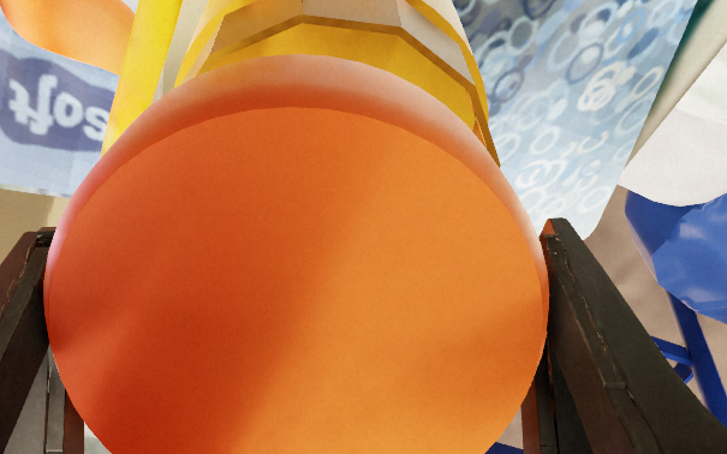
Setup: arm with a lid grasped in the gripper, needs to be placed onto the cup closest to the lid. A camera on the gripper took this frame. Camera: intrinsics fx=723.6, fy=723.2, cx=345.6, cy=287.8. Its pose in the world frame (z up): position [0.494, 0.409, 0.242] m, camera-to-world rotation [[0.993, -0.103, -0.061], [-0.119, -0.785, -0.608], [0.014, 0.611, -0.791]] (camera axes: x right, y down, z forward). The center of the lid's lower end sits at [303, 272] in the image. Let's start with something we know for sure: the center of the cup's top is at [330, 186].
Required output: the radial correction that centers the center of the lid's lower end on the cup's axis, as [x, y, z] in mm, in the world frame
[4.7, 2.4, 0.0]
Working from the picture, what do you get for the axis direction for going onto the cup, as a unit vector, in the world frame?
[0.00, 0.00, -1.00]
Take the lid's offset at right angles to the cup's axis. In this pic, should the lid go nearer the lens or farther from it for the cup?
Nearer
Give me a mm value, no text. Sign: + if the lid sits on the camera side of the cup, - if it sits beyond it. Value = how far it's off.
-3
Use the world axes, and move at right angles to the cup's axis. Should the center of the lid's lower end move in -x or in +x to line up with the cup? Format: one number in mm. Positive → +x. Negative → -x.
5
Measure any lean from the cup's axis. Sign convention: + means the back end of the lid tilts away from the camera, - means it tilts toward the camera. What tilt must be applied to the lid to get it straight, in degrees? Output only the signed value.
+10
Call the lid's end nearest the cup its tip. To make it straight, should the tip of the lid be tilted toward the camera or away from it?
The tip should be tilted 10° toward the camera.
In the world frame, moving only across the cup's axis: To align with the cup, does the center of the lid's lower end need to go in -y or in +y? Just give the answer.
+y
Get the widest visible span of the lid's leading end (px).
433 px
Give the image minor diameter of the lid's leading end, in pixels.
385 px
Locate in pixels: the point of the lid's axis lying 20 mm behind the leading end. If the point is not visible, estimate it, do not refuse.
[300, 337]
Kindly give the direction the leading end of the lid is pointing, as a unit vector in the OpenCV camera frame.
[-0.04, -0.47, 0.88]
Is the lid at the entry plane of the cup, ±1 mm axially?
No
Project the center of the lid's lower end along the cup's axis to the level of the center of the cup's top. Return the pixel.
[307, 199]
